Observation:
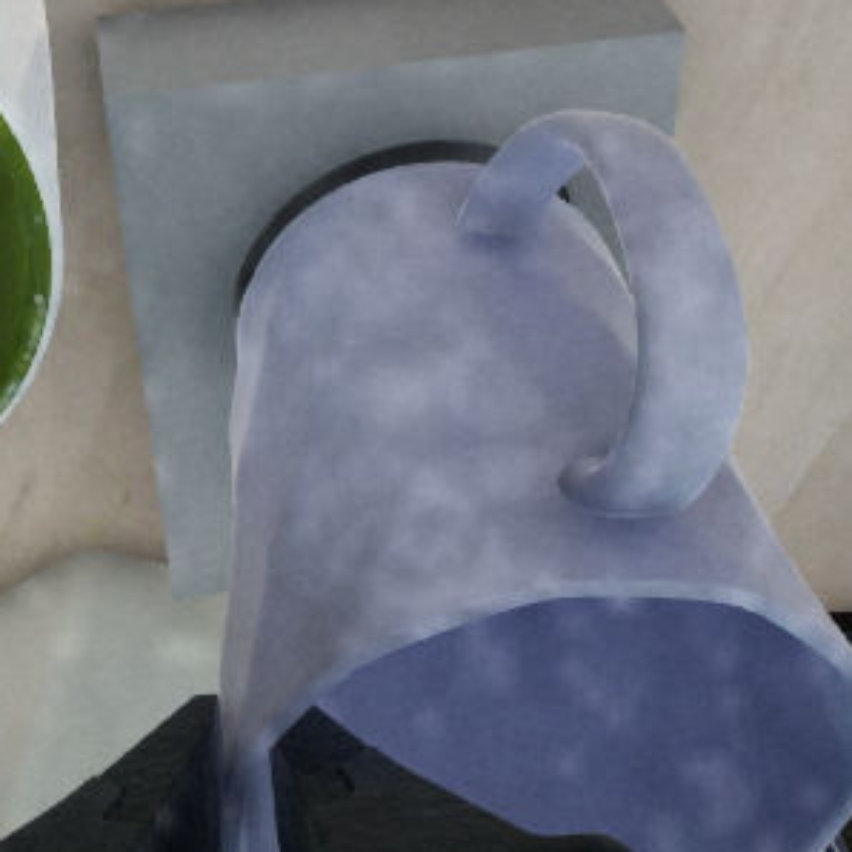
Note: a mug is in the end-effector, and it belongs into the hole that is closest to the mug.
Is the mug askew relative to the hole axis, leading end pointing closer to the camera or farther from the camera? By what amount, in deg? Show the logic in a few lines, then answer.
If it were straight, the mug would be seen about 42° from end-on
It's seen about 40° from end-on
Its tail end leans 42 - 40 = 2° closer to the camera, so its leading end points farther from the camera
=> Farther, 2°

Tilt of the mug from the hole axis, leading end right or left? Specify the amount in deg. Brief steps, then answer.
Leading end at (426, 315)
50 mm back along its center line: (478, 516)
If it were straight, that would be at (501, 518)
The difference has a component of 21.3 px left
At about 6.39 px/mm, that's 21.3 / 6.39 = 3.3 mm
Its tail end leans asin(3.3 / 50) = 4° that way, so its leading end points right
=> Right, 4°

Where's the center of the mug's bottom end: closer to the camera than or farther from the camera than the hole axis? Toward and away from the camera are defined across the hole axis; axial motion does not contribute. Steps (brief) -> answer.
Leading end at (426, 315), hole at (417, 296)
Gap along the axis ≈ 12.8 mm
Pushed straight in, it lands at (410, 273)
Its miss has a component of 24.1 px closer to the camera
Scale that way ≈ 3.91 px/mm
Offset = 24.1 / 3.91 = 6.2 mm
=> Closer
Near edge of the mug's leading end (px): (373, 171)
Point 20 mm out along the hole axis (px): (442, 364)
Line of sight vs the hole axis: 42°
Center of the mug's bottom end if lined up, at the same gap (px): (432, 339)
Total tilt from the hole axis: 5°
